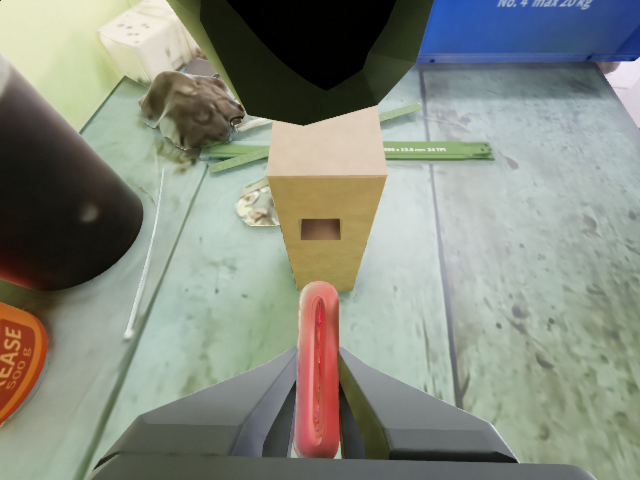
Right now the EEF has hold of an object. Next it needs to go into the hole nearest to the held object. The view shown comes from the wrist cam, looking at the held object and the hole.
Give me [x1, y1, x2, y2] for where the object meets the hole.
[160, 120, 500, 460]
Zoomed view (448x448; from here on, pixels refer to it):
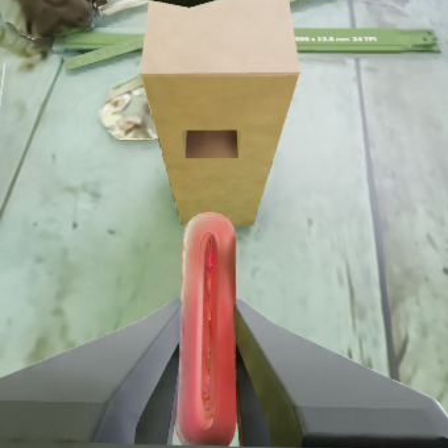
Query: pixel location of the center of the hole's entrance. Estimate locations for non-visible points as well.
(211, 145)
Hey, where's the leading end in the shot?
(211, 216)
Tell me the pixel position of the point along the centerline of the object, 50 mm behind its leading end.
(208, 382)
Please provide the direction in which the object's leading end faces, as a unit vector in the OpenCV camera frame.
[0.02, -0.94, 0.35]
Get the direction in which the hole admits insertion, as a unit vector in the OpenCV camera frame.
[0.00, -0.88, 0.48]
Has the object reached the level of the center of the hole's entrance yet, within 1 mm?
no
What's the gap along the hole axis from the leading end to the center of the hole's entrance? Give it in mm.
30 mm
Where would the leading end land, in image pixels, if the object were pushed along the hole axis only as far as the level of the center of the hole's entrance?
(211, 143)
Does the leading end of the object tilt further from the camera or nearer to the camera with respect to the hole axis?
nearer
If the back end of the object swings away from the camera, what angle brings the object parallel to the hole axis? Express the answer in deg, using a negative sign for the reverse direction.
-8
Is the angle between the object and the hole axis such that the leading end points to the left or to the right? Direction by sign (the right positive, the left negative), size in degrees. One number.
1
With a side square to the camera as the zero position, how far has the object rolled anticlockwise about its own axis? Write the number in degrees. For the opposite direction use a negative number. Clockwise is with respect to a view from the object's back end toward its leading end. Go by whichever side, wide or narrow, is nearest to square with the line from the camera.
4
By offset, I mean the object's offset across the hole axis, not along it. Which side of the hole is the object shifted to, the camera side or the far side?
The camera side, 2 mm.
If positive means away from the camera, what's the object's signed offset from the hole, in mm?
-2 mm
